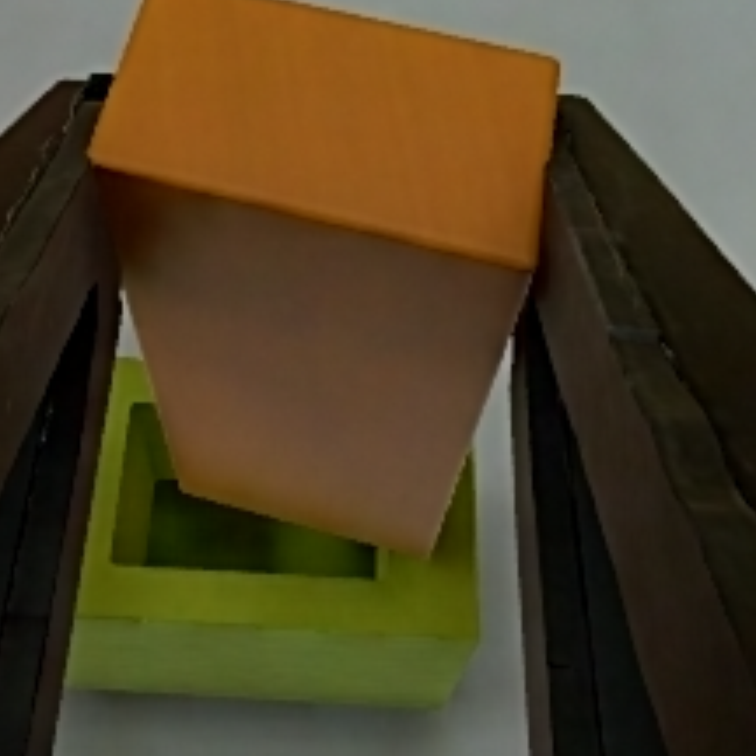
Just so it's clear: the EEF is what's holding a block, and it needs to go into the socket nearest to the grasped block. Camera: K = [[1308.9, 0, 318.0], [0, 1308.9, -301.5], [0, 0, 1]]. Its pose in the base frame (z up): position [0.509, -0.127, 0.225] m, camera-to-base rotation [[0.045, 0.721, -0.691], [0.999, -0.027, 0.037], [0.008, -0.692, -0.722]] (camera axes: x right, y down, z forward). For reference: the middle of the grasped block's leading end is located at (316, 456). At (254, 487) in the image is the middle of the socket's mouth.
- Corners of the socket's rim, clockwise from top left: (130, 401), (389, 415), (387, 580), (108, 564)
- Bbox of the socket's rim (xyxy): [108, 401, 389, 580]
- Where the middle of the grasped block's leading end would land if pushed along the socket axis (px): (316, 461)

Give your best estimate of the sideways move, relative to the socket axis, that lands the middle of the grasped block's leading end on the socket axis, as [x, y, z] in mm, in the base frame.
[2.3, -7.3, 0.0]

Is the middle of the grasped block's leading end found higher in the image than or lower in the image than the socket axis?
Higher

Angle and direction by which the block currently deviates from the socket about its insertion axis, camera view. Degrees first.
11° clockwise

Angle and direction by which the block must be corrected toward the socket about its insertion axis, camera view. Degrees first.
11° counterclockwise

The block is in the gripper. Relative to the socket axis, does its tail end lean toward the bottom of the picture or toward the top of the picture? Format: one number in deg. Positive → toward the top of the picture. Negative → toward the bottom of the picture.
-1

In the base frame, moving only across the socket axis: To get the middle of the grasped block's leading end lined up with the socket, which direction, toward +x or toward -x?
+x

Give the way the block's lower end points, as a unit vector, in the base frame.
[-0.02, 0.00, -1.00]

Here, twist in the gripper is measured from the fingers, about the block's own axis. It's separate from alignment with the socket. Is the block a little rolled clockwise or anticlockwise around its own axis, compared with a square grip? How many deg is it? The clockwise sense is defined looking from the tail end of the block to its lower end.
10° clockwise

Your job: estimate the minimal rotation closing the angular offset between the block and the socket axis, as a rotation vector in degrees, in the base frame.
[0, -1, 0]

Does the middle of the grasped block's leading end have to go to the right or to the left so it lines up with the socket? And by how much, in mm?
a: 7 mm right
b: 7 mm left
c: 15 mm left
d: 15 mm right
b

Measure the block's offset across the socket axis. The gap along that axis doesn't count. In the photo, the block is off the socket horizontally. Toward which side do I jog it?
The left side
